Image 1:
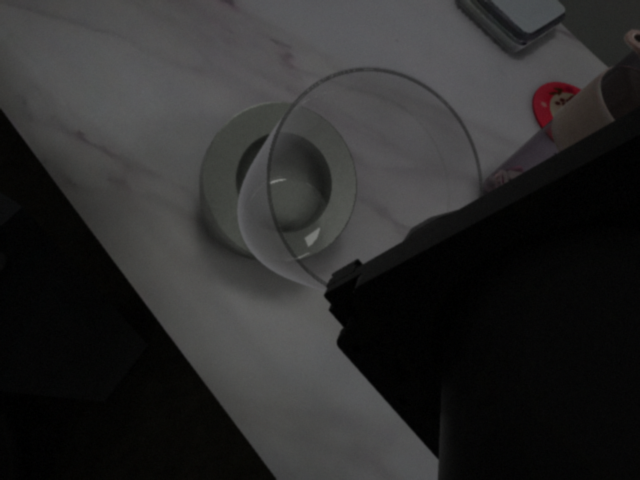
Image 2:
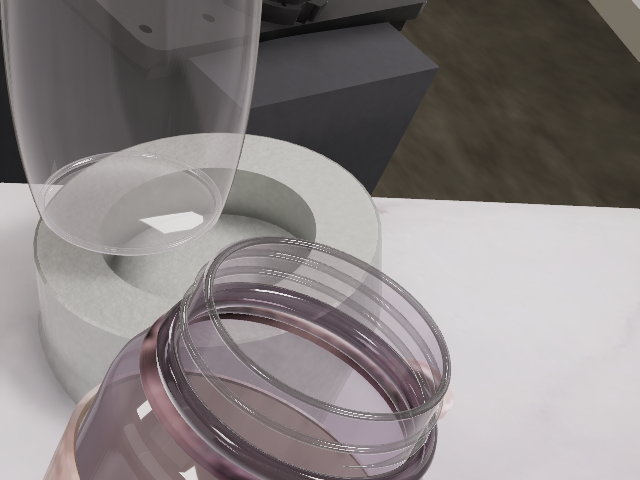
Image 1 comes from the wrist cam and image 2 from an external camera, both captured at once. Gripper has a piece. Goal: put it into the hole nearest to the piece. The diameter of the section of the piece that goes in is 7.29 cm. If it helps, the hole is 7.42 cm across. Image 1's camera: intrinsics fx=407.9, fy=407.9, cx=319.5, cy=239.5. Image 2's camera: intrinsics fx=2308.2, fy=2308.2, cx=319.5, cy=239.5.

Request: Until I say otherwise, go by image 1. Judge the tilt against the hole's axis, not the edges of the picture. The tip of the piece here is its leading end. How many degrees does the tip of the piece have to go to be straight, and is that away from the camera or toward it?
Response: 4°, toward the camera
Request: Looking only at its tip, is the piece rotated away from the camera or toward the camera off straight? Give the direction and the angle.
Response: Away from the camera, 4°
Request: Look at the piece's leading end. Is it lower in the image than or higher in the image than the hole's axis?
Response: Lower
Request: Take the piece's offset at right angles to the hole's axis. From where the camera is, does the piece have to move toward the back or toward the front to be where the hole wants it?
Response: back
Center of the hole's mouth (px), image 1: (286, 182)
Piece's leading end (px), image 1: (286, 218)
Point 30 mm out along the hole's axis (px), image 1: (299, 178)
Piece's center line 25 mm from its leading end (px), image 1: (295, 215)
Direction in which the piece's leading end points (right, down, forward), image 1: [-0.30, 0.03, 0.95]
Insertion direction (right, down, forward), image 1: [-0.38, -0.03, 0.93]
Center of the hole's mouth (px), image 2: (207, 232)
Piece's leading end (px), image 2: (130, 205)
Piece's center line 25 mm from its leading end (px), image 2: (130, 143)
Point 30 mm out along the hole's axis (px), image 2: (203, 161)
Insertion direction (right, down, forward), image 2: [0.02, 0.79, 0.62]
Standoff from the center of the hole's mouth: 7.9 mm
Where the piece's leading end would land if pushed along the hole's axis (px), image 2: (131, 224)
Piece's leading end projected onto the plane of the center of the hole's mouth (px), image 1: (283, 218)
